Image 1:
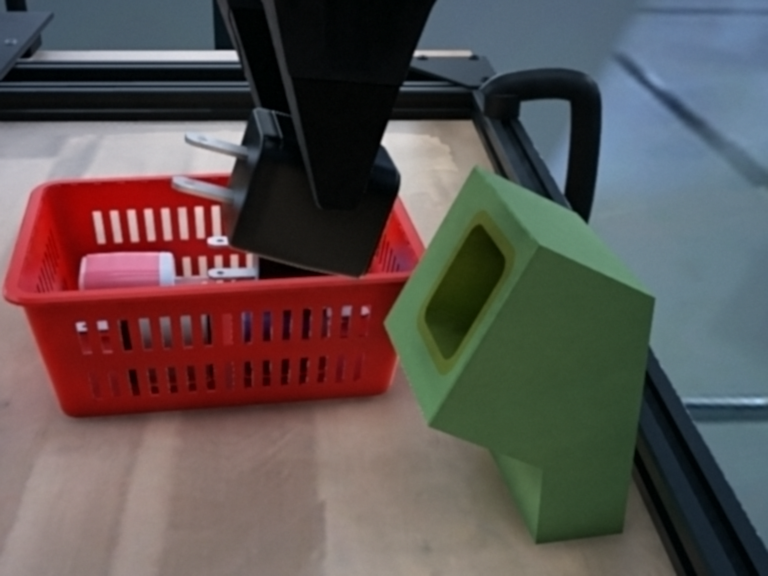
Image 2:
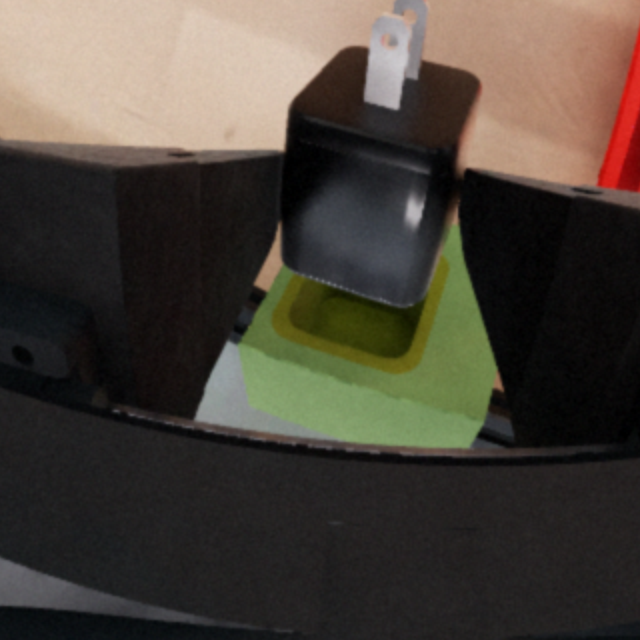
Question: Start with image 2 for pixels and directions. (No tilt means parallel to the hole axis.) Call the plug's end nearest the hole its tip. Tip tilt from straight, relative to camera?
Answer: 9° toward the camera.
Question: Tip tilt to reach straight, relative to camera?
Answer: 9° away from the camera.
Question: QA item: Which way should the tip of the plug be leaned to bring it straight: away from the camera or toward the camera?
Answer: The tip should be leaned 9° away from the camera.
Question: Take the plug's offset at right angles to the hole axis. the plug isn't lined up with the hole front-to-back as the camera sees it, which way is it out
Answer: forward, toward the camera
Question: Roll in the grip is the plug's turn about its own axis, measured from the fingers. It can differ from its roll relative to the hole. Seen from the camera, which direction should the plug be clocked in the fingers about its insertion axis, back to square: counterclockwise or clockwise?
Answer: counterclockwise
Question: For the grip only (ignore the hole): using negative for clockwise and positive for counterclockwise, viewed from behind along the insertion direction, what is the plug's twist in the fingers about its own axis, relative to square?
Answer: -16°
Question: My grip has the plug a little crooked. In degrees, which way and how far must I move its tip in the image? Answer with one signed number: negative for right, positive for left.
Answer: -2°
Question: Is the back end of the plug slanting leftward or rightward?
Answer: It slants rightward.
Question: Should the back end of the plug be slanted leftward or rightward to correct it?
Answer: It should be slanted leftward.
